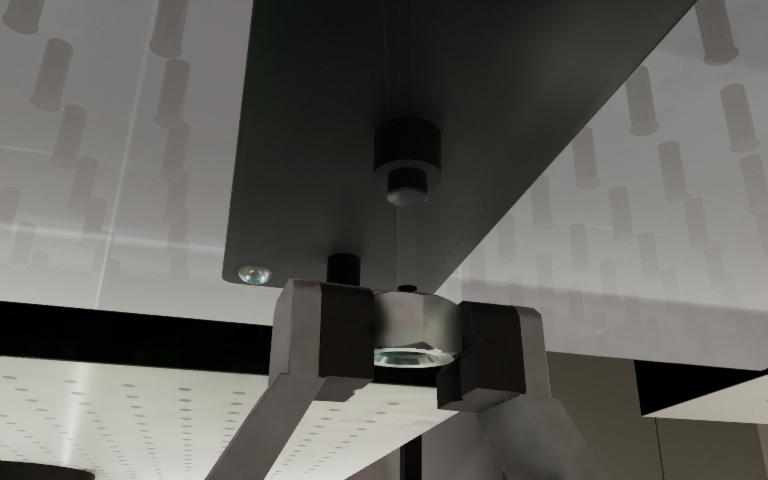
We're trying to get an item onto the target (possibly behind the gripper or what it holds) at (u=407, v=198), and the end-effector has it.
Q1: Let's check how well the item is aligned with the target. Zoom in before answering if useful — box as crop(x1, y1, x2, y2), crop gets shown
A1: crop(290, 160, 580, 450)
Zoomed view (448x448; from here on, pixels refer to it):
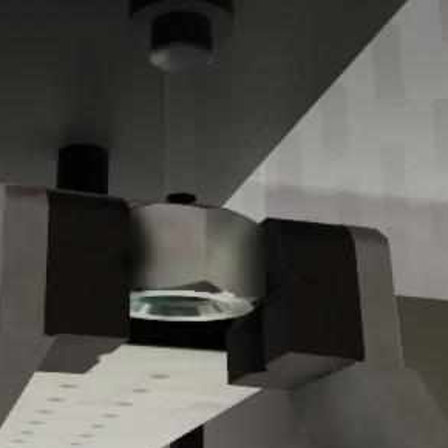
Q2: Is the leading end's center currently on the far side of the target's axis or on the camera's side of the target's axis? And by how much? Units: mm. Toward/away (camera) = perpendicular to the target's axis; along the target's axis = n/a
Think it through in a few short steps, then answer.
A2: Leading end at [178, 224], target at [181, 59]
Gap along the axis ≈ 23.4 mm
Pushed straight on, it lands at [179, 56]
Its miss has a component of 3.1 px towards the camera
Scale that way ≈ 3.58 px/mm
Offset = 3.1 / 3.58 = 0.9 mm
=> camera's side, 0.9 mm
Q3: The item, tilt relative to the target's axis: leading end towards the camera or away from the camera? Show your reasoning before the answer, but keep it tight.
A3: If it were straight, the item would be seen about 70° from end-on
It's seen about 74° from end-on
Its rear end leans 74 - 70 = 4° away from the camera, so its leading end points towards the camera
=> towards
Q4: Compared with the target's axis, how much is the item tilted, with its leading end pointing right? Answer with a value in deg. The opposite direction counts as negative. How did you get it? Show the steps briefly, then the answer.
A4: Leading end at [178, 224]
10 mm back along its center line: [176, 304]
If it were straight, that would be at [178, 303]
The difference has a component of 1.2 px left
At about 8.36 px/mm, that's 1.2 / 8.36 = 0.1 mm
Its rear end leans asin(0.1 / 10) = 1° that way, so its leading end points right
=> 1
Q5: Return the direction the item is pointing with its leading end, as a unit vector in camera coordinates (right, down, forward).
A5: [0.03, -0.93, 0.35]
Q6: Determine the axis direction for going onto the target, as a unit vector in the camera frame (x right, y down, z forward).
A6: [0.02, -0.91, 0.42]
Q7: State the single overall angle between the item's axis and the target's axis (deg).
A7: 4°
